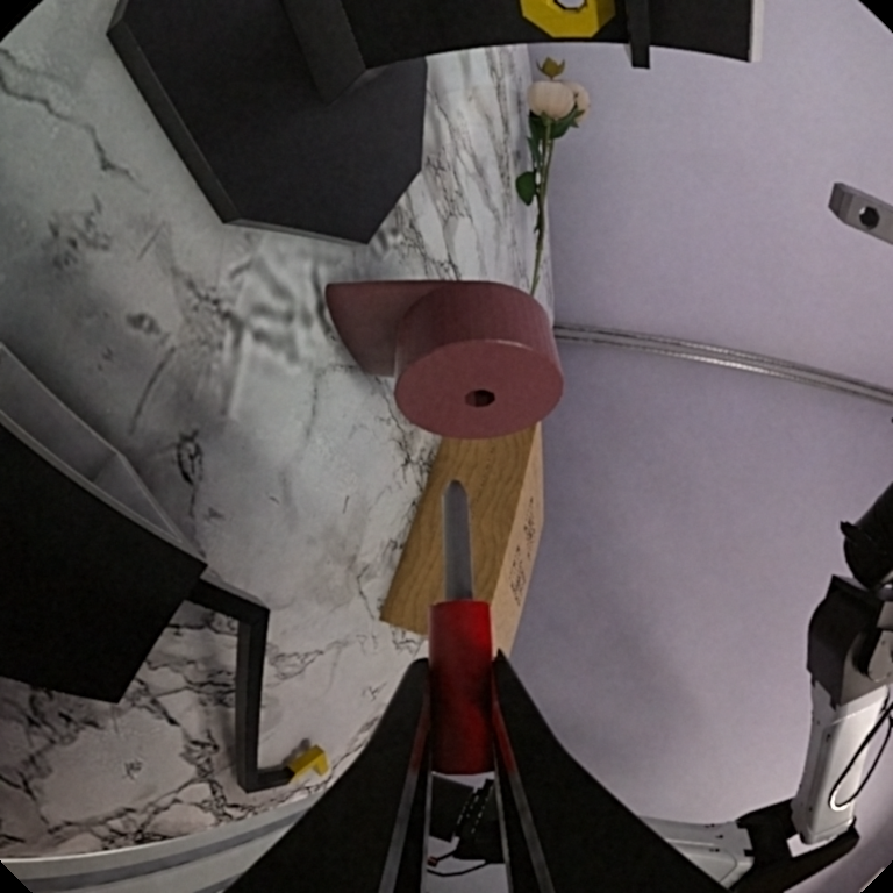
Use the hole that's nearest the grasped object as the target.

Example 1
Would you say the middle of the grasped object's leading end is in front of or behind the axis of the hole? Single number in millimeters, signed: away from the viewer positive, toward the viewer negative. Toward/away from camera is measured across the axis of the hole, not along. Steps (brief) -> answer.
Leading end at (454, 481), hole at (479, 398)
Gap along the axis ≈ 26.8 mm
Pushed straight in, it lands at (452, 403)
Its miss has a component of 3.6 px away from the viewer
Scale that way ≈ 1.77 px/mm
Offset = 3.6 / 1.77 = 2.0 mm
So: +2.0
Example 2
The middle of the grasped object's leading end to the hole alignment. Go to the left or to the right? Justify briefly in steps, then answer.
Leading end at (454, 481), hole at (479, 398)
Gap along the axis ≈ 26.8 mm
Pushed straight in, it lands at (452, 403)
Its miss has a component of 27.9 px to the left
Scale that way ≈ 3.17 px/mm
Offset = 27.9 / 3.17 = 8.8 mm
So: Right
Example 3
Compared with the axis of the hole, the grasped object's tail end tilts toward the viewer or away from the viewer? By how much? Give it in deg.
6 degrees toward
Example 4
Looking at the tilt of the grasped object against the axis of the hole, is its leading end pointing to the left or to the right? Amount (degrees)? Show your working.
Leading end at (454, 481)
50 mm back along its center line: (461, 659)
If it were straight, that would be at (460, 660)
The difference has a component of 1.9 px to the right
At about 4.03 px/mm, that's 1.9 / 4.03 = 0.5 mm
Its tail end leans asin(0.5 / 50) = 1° that way, so its leading end points to the left
So: 1 degree left
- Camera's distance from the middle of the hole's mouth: 13.2 cm
